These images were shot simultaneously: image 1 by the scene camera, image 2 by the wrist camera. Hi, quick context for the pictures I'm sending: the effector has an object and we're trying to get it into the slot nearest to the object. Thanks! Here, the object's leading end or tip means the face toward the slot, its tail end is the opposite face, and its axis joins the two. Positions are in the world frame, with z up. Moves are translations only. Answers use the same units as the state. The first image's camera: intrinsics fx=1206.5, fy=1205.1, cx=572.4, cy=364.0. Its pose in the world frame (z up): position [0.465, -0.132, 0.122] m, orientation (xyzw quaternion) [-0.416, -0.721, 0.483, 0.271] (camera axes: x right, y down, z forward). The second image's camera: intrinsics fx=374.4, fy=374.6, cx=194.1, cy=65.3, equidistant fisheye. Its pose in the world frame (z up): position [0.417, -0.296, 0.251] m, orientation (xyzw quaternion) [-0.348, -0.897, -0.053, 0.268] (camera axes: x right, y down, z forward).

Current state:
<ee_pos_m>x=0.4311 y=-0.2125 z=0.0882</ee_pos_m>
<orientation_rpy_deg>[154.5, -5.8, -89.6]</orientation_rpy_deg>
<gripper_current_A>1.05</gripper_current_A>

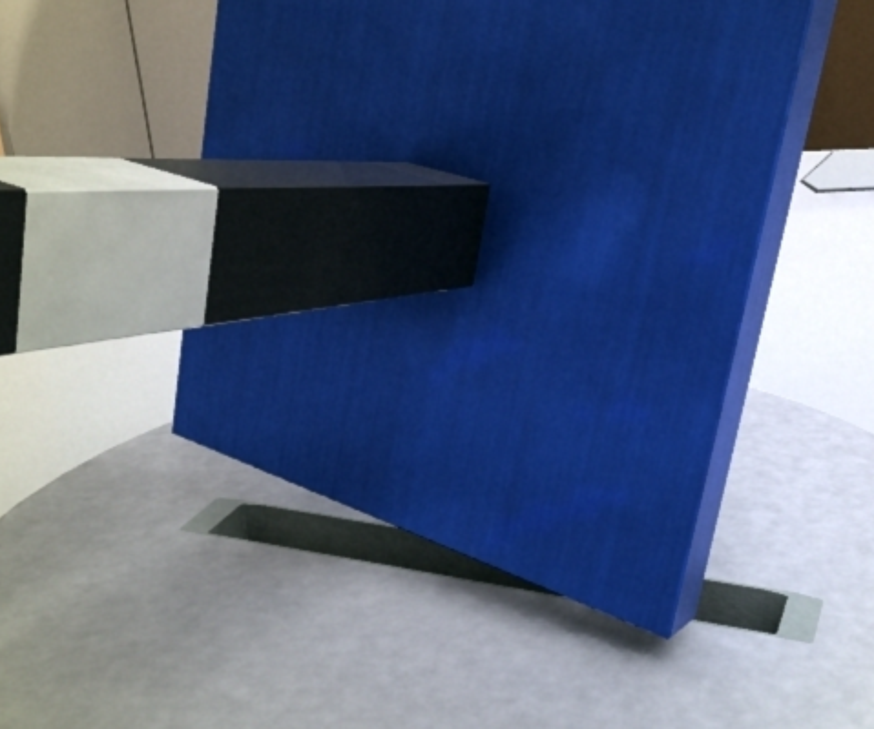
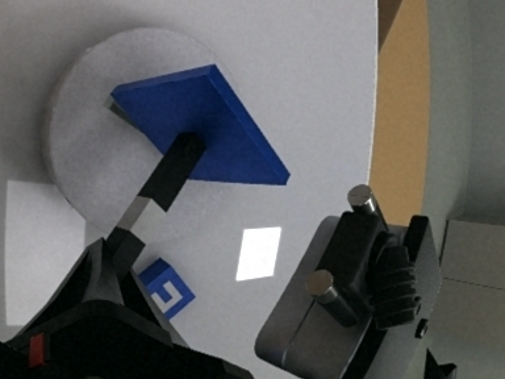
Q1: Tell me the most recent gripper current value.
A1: 1.05 A

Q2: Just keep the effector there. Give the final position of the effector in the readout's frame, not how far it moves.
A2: x=0.4311 y=-0.2125 z=0.0882
